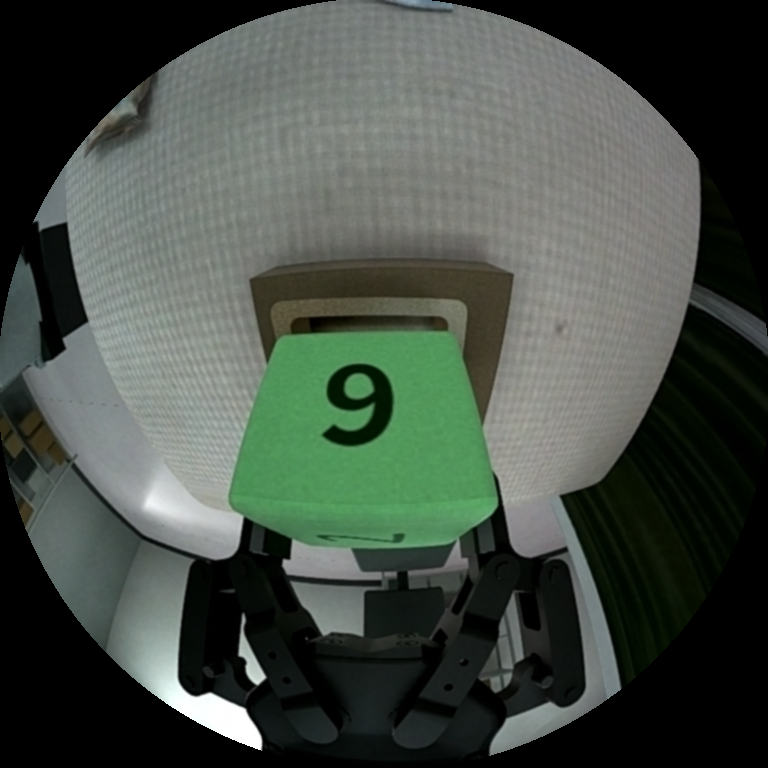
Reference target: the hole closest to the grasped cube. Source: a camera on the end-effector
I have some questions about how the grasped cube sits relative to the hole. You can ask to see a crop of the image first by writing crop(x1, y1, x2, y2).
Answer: crop(100, 210, 540, 650)
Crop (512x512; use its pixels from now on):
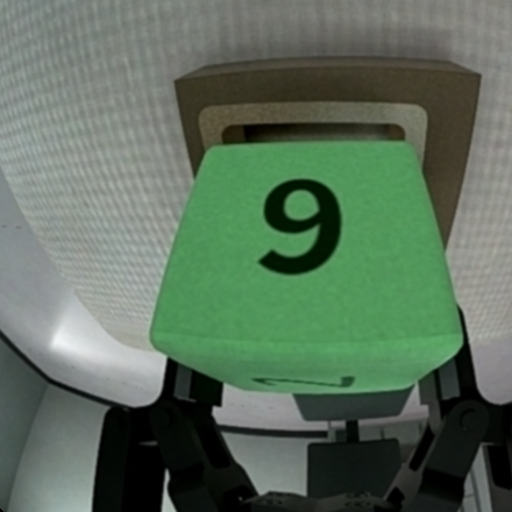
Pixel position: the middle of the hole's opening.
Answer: [316, 200]
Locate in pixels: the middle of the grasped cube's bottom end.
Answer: [315, 204]
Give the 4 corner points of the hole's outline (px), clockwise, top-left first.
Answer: [220, 126], [409, 120], [392, 257], [248, 260]
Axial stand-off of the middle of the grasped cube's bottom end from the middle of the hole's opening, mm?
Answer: 12.0 mm
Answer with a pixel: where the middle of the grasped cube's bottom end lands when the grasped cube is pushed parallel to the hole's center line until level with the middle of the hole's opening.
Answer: [316, 189]
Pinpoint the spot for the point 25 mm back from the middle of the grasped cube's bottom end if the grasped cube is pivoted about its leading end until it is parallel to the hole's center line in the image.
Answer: [314, 244]
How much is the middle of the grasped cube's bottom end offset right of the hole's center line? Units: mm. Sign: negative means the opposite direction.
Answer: -0.3
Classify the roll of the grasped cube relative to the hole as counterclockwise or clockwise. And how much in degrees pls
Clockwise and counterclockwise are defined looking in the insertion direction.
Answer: 1° counterclockwise
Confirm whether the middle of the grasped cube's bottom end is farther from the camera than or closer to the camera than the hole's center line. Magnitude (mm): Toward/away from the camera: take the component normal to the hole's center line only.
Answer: 5.5 mm closer
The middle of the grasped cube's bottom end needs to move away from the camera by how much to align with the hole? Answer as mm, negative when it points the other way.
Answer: 5.5
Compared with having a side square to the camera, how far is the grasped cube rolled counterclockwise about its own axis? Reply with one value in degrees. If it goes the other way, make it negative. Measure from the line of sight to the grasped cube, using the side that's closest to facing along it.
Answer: 5
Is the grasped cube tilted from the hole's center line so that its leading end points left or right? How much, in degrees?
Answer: 1° left
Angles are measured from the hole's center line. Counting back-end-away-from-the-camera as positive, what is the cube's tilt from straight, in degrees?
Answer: 16 degrees
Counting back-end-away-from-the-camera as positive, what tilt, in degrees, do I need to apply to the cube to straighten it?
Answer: -16 degrees
